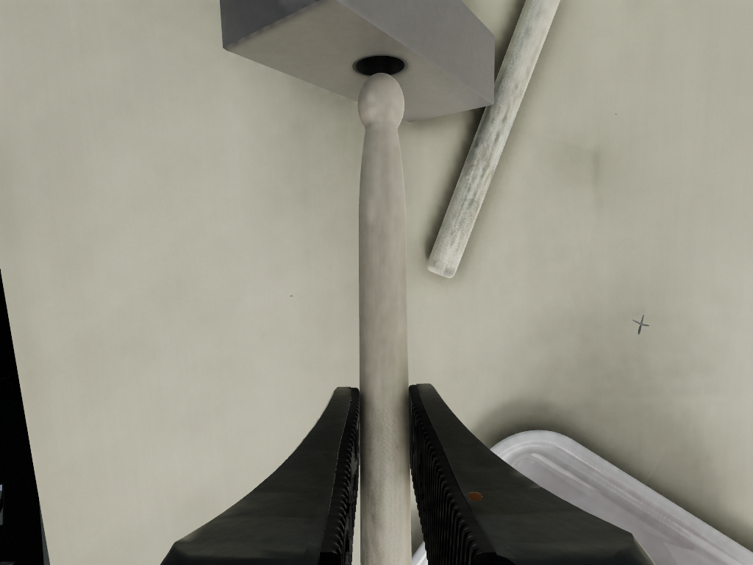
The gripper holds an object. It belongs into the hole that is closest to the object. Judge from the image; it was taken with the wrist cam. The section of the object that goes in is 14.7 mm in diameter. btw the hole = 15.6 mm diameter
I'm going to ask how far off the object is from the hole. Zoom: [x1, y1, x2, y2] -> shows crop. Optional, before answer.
[260, 20, 470, 230]
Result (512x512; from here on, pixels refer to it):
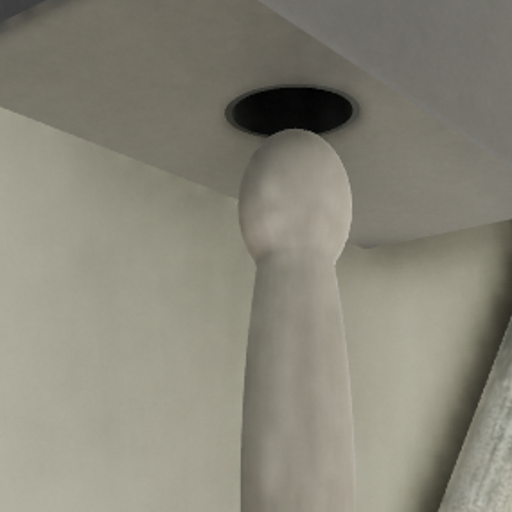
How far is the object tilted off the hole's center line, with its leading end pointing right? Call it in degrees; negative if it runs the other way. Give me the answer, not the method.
+1
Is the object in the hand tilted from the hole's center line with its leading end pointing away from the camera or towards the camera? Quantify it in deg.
Away, 12°
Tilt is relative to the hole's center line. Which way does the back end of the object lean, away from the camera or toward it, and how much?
Toward the camera, 12 degrees.
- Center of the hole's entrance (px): (292, 113)
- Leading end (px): (294, 136)
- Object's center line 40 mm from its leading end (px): (297, 436)
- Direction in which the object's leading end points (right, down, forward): [-0.01, -1.00, 0.09]
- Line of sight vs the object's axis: 58°
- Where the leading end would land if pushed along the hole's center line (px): (293, 114)
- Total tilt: 12°
